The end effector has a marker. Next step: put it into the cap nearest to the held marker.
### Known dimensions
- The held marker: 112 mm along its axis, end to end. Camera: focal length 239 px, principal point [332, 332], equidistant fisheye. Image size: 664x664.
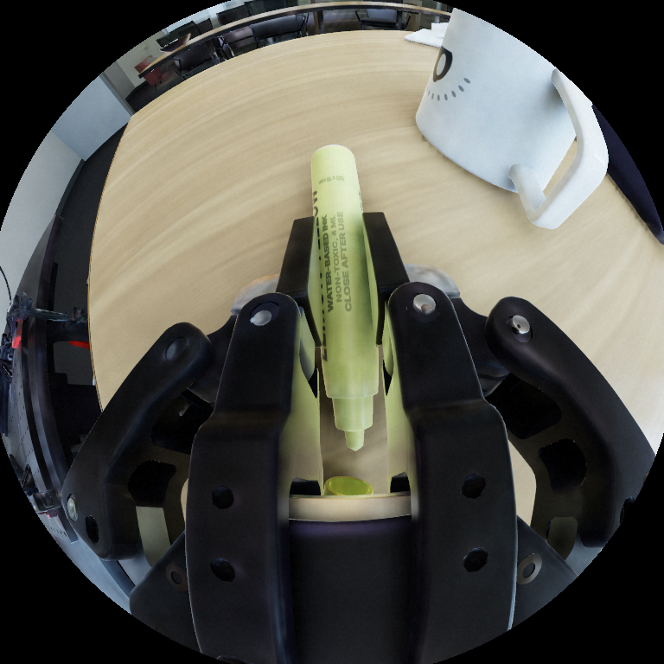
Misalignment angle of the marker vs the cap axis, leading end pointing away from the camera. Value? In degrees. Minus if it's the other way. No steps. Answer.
4
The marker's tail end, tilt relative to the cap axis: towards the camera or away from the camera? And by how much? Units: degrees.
4° towards
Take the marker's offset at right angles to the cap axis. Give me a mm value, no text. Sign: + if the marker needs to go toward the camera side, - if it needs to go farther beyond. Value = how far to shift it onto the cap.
3.2
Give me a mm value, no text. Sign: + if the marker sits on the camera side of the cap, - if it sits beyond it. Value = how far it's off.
-3.2
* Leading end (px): [355, 451]
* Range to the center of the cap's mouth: 8.2 cm
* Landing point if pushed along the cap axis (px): [349, 482]
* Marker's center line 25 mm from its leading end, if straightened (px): [367, 375]
